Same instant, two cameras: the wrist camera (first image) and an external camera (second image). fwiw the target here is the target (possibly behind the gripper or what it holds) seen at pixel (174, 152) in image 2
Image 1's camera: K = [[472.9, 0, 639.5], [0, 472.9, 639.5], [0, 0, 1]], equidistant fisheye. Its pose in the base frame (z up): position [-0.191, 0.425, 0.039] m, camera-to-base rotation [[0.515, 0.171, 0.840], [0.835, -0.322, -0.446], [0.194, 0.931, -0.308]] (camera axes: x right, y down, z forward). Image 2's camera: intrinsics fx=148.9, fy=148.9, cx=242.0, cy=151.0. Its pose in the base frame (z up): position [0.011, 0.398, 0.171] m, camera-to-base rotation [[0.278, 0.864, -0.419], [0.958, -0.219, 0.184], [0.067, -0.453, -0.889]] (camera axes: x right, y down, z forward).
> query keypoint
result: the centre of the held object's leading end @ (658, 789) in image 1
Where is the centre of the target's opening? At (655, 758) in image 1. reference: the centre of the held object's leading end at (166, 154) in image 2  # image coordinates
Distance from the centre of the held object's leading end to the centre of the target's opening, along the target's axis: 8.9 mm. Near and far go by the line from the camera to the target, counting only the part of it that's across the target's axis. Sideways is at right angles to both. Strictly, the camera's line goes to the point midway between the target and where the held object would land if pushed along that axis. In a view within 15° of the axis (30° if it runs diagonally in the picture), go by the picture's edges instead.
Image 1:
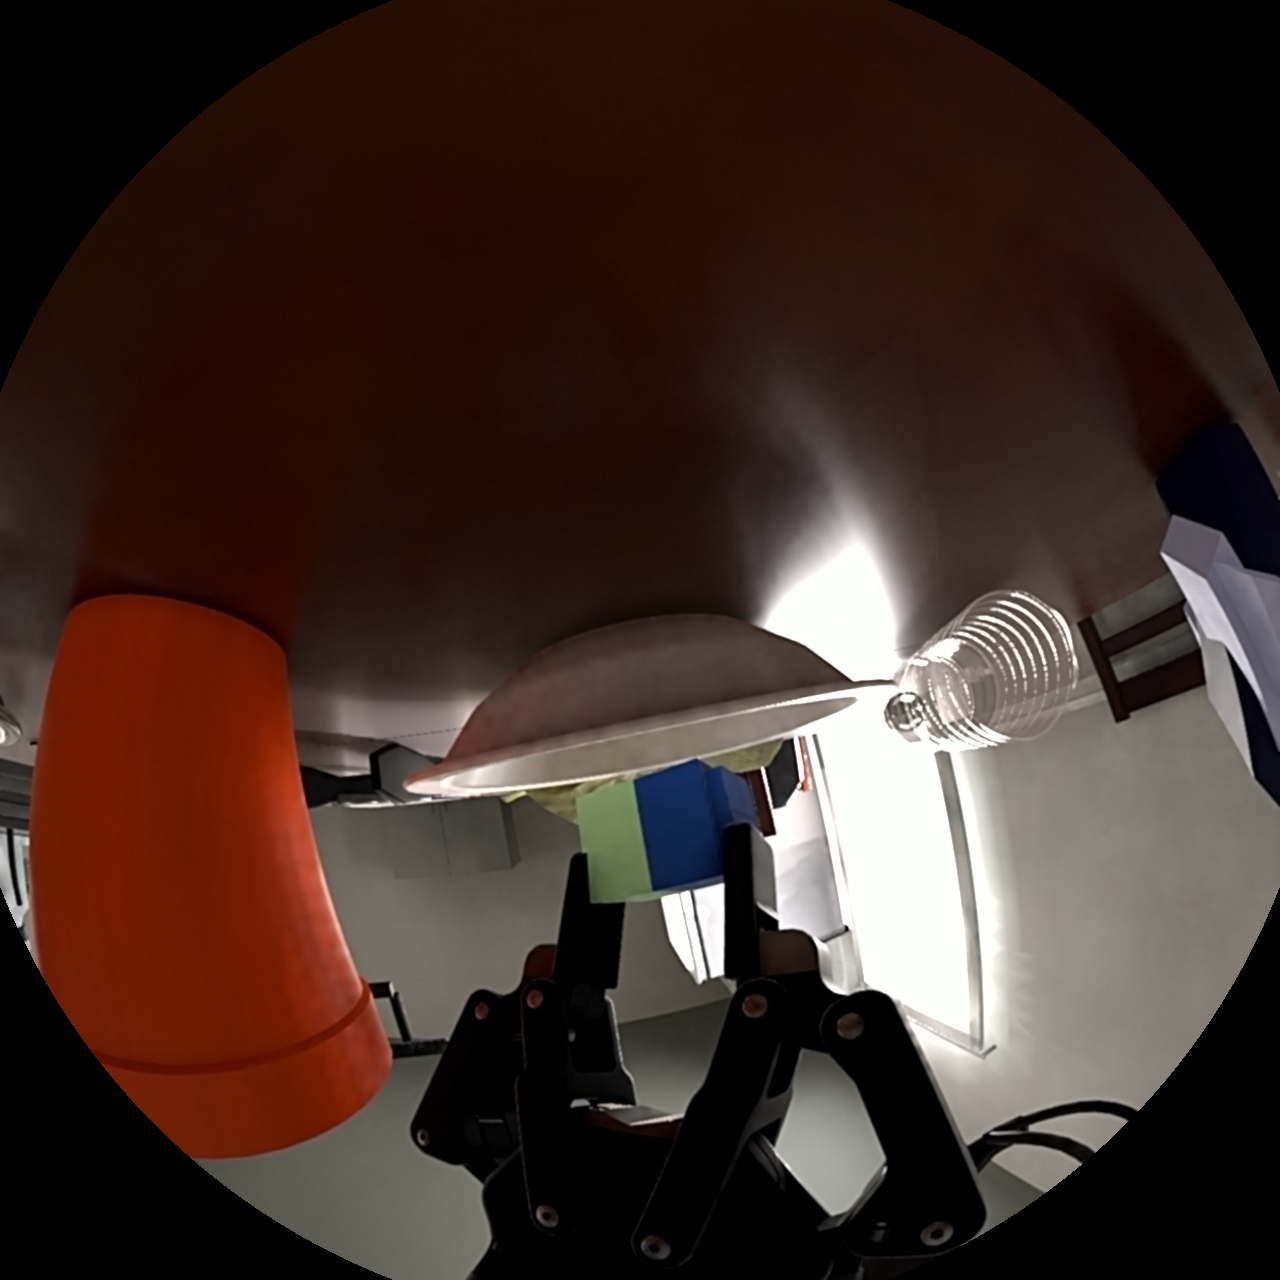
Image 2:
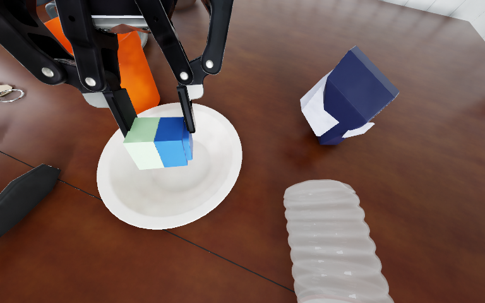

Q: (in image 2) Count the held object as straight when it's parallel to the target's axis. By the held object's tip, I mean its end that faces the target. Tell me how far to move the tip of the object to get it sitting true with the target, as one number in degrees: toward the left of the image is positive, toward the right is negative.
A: -14°
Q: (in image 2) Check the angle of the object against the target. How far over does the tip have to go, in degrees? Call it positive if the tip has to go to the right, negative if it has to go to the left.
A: +14°
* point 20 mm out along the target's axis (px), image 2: (166, 142)
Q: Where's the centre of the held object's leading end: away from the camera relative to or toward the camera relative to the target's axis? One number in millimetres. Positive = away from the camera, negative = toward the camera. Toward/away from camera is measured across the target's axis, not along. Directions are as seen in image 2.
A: -3.0
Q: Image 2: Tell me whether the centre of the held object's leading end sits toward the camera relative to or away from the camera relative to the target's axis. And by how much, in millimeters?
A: 3.0 mm toward
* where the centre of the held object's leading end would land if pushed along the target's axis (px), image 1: (652, 760)
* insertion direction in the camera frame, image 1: [-0.19, -0.93, 0.31]
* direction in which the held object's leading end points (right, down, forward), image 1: [-0.16, -0.81, 0.57]
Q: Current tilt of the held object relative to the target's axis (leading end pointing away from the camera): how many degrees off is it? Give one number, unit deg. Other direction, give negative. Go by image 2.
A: -10
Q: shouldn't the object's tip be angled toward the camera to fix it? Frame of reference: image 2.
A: no
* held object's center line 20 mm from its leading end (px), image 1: (670, 853)
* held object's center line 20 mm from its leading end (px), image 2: (160, 138)
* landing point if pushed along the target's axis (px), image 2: (170, 158)
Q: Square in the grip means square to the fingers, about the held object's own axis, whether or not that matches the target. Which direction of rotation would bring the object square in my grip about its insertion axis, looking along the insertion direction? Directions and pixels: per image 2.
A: Counterclockwise
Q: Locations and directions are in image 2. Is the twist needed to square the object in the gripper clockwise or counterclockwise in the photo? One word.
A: counterclockwise
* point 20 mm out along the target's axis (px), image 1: (669, 826)
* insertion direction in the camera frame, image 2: [-0.07, 0.45, 0.89]
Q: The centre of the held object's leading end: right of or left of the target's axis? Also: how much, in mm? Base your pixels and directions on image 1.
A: 1.0 mm left
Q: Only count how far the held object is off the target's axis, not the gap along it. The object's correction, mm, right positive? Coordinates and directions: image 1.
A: 1.0 mm
